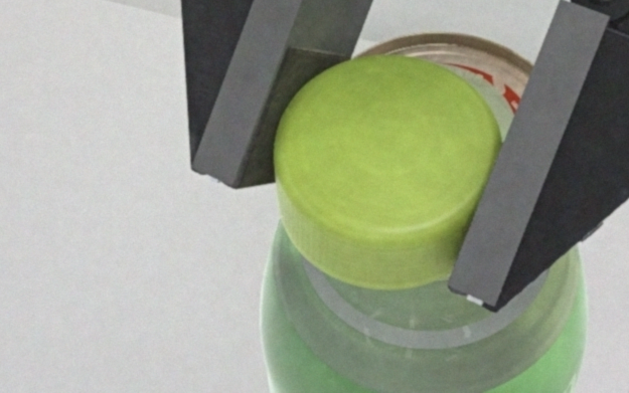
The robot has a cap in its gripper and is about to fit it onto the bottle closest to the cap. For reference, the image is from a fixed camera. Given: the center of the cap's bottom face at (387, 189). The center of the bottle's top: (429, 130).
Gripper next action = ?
Move the cap 5.8 mm to the right and 13.3 mm further from the camera. Then slide it straight on.
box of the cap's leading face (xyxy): [276, 101, 498, 290]
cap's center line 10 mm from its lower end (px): (388, 148)
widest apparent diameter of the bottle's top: 175 px
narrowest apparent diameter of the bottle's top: 142 px
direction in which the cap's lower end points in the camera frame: [-0.01, 0.62, 0.79]
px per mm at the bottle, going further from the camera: 5.6
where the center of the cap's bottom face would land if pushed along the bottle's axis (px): (388, 207)
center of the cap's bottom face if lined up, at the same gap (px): (430, 111)
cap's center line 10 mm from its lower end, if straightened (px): (387, 148)
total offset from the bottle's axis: 14.5 mm
